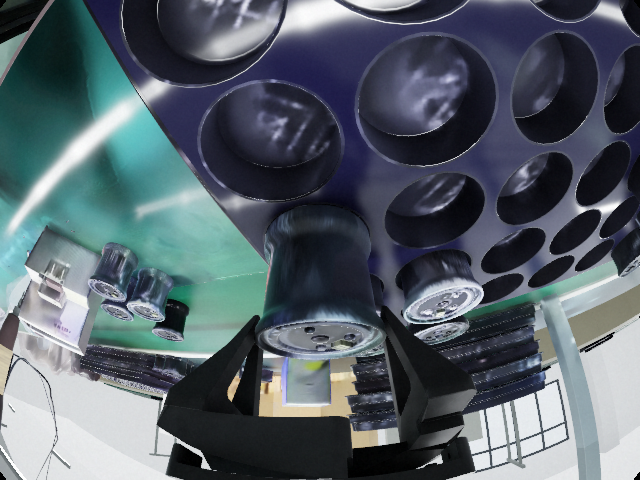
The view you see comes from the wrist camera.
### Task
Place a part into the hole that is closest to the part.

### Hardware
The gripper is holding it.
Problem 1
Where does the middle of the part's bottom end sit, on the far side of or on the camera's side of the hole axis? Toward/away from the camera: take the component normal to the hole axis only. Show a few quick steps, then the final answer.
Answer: Leading end at (317, 241), hole at (317, 241)
Gap along the axis ≈ 2.4 mm
Pushed straight in, it lands at (317, 238)
Its miss has a component of 3.0 px towards the camera
Scale that way ≈ 0.91 px/mm
Offset = 3.0 / 0.91 = 3.3 mm
Final answer: Camera's side
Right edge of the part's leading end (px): (368, 240)
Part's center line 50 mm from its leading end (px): (319, 308)
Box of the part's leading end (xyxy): [265, 203, 368, 269]
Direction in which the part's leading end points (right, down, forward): [-0.03, -0.77, 0.63]
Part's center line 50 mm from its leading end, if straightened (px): (318, 308)
